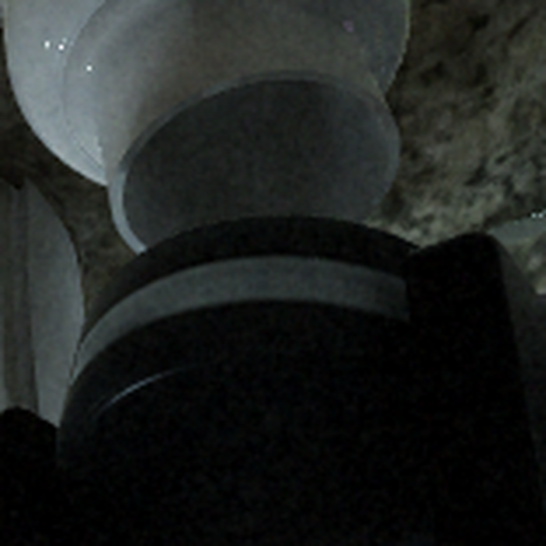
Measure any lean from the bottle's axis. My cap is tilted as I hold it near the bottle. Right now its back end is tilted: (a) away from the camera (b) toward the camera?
b
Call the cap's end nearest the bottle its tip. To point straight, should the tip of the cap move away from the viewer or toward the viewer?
toward
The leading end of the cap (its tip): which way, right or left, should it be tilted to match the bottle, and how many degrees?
Left, 15°
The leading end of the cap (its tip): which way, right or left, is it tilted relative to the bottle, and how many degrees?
Right, 15°
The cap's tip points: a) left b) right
b
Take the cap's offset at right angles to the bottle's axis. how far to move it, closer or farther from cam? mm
closer, 2 mm
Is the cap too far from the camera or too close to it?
Too far from the camera, by 2 mm.
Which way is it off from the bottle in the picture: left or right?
Left
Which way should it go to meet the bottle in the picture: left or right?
Right
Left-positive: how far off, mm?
3 mm
